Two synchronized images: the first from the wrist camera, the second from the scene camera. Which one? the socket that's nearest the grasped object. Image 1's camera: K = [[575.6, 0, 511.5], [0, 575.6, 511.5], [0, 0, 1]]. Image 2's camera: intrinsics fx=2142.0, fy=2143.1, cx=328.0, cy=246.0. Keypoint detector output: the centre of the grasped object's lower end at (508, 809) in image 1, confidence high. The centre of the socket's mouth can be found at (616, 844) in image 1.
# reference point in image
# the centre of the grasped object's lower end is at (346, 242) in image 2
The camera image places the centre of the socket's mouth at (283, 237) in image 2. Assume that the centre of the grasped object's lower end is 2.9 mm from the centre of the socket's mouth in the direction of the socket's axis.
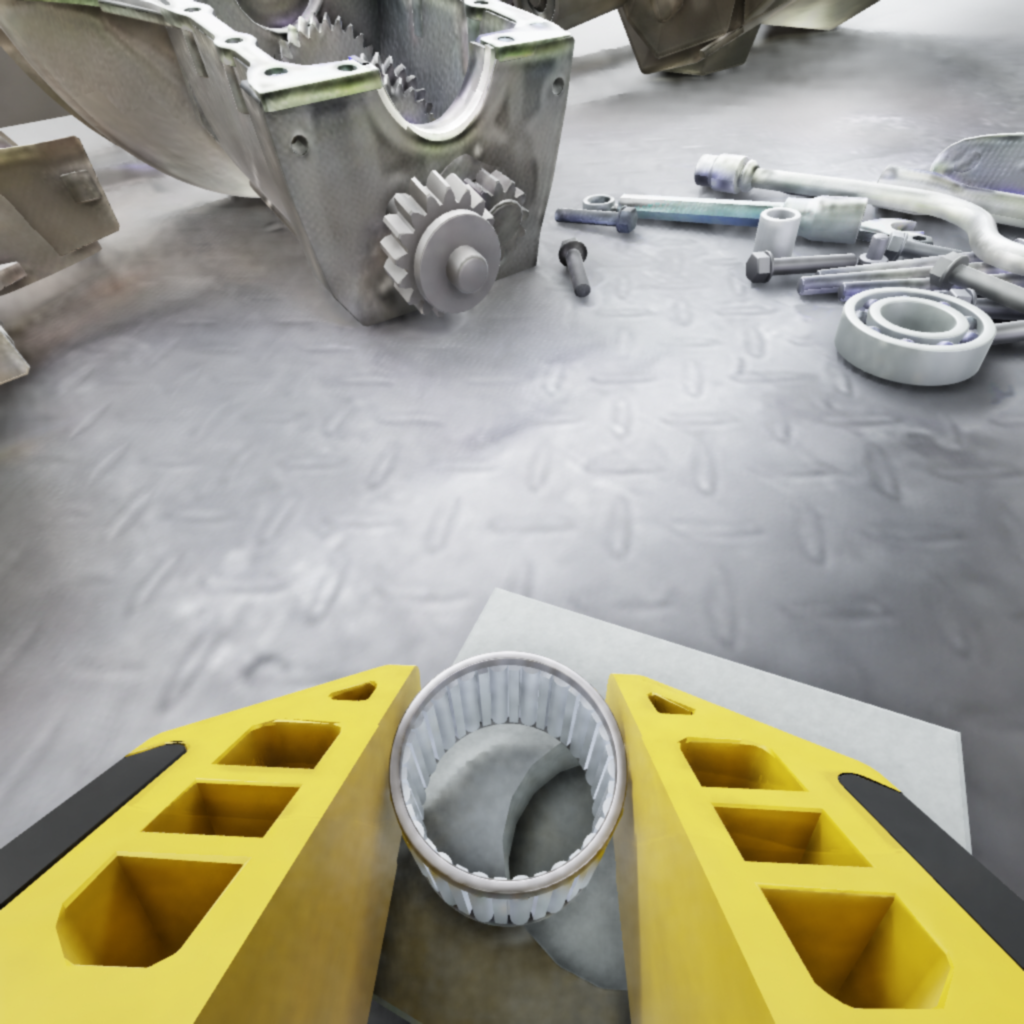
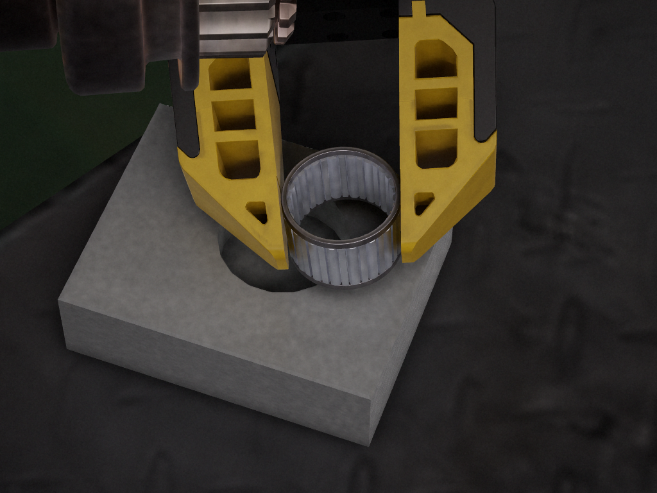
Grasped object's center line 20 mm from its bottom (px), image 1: (508, 761)
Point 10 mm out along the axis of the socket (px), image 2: (282, 216)
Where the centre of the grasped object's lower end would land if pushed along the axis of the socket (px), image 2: (346, 248)
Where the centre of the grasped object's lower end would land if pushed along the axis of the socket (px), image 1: (509, 815)

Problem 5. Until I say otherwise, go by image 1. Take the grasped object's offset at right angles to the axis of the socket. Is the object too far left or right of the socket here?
left

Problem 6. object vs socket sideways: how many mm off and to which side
17.1 mm, left

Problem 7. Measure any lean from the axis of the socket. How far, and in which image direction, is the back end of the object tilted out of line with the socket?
4.0° to the right

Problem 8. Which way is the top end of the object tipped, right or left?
It's tipped right.

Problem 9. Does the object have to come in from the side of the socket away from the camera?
Yes

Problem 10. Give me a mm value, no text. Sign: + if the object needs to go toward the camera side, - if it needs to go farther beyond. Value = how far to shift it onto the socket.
4.0

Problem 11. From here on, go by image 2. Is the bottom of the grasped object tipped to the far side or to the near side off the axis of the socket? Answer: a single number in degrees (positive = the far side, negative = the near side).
-0.3

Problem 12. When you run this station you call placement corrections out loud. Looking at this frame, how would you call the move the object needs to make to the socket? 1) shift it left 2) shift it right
1

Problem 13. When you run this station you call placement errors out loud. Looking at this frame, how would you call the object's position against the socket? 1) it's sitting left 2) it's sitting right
2

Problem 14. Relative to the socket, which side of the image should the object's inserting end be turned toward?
Left

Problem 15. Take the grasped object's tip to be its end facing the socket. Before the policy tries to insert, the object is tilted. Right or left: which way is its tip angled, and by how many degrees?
Right, 4.0 degrees
